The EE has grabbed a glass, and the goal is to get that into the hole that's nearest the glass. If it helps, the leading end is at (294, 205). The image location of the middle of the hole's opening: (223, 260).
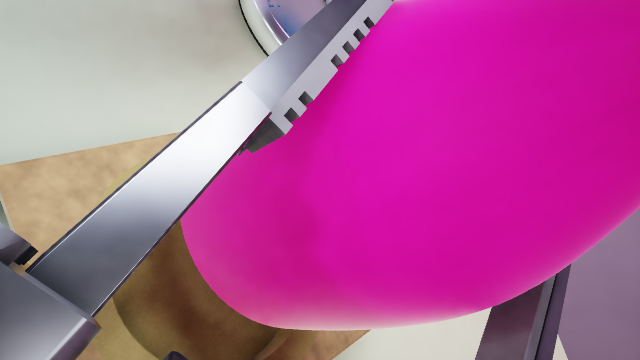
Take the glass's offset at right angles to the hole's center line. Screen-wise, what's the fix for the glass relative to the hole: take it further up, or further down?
Take it further down on the screen.
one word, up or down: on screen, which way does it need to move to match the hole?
down
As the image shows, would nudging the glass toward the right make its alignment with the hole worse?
Yes
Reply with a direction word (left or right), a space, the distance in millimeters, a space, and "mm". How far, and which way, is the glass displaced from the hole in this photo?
right 10.5 mm
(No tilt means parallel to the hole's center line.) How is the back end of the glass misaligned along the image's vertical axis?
Tilted down
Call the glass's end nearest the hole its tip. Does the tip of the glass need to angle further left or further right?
Further right
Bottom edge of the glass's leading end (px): (281, 328)
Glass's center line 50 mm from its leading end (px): (402, 165)
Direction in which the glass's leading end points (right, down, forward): [-0.59, 0.25, 0.76]
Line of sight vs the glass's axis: 35 degrees
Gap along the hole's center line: 39.9 mm
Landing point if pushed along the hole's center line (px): (249, 237)
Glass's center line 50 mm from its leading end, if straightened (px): (388, 138)
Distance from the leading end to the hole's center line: 15.8 mm
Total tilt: 9 degrees
